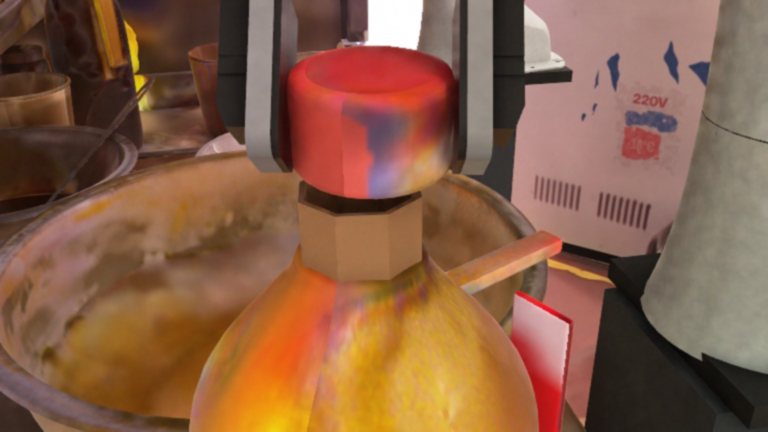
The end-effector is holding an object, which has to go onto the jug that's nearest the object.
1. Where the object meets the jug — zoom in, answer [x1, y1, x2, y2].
[220, 10, 490, 280]
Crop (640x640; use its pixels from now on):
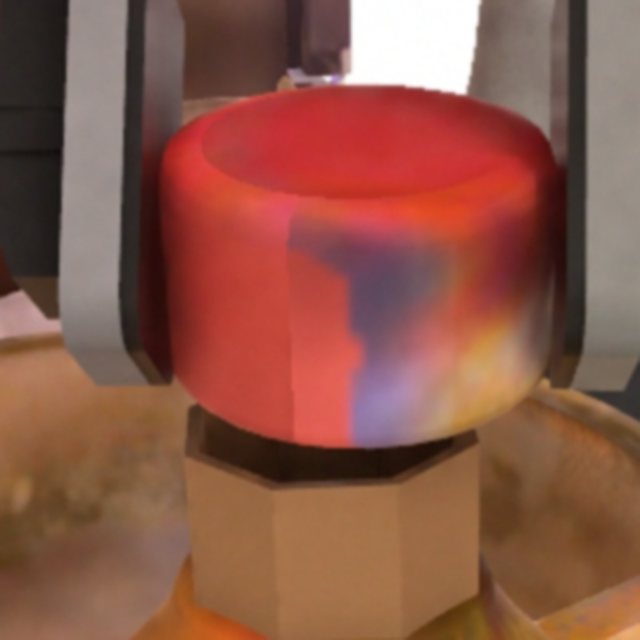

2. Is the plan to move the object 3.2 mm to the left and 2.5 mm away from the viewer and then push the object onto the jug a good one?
Not yet. Swing the object's upper end 6° away from the viewer, pivoting on its bottom. Then make that move, and push it straight on.

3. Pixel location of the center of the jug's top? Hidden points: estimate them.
(329, 423)

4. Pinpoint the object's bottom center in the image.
(361, 359)

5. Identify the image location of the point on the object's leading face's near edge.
(365, 455)

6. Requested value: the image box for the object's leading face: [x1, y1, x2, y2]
[172, 279, 548, 454]

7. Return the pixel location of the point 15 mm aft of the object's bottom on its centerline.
(358, 211)

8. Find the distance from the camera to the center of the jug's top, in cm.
17.0 cm

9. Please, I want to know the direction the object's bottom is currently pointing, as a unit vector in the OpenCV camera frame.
[0.01, 0.85, 0.53]

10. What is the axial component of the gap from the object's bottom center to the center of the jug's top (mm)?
7.7

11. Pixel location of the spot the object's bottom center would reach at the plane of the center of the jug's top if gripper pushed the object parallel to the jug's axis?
(362, 432)
